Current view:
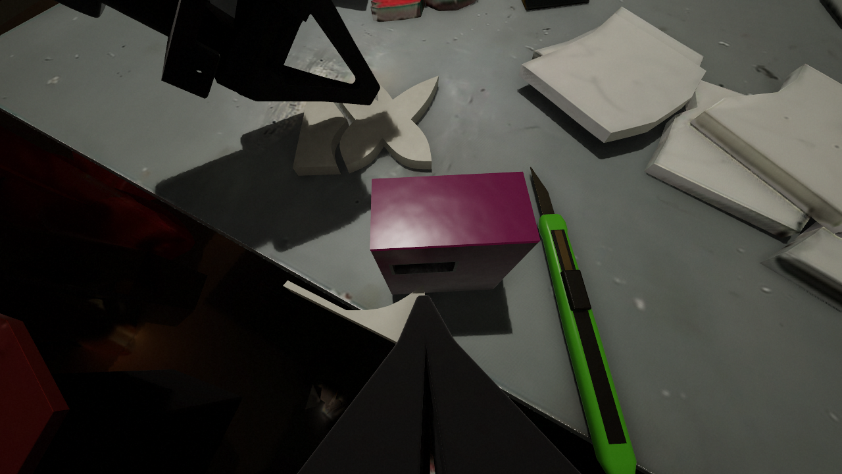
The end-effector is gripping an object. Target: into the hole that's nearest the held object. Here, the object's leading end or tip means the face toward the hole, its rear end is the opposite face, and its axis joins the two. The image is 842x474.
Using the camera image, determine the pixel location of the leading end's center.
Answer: (423, 287)

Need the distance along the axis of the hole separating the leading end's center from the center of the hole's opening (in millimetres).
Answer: 6

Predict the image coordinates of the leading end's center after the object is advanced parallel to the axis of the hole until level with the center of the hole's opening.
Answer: (422, 274)

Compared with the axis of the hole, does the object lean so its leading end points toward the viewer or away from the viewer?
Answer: Away

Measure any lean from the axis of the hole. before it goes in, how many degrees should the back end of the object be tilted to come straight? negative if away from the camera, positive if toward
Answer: -6°

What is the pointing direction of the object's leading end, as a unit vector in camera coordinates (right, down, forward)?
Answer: [0.42, -0.80, 0.44]

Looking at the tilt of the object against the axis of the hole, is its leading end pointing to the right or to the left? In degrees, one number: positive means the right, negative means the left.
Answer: 27

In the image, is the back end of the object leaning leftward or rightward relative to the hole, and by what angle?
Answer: Leftward, 27°

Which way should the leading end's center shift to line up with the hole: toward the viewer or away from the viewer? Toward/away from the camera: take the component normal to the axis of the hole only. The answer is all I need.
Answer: Toward

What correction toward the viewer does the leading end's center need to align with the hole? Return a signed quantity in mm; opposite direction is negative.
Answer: 9

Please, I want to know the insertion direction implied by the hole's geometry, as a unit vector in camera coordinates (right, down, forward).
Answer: [-0.05, -0.91, 0.41]

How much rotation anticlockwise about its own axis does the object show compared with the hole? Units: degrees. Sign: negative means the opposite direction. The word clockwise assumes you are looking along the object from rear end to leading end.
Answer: 1

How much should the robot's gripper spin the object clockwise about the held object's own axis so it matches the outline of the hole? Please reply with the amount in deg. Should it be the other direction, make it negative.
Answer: 1

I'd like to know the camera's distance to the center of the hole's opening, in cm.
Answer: 11.8 cm

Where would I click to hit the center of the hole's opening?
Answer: (423, 268)
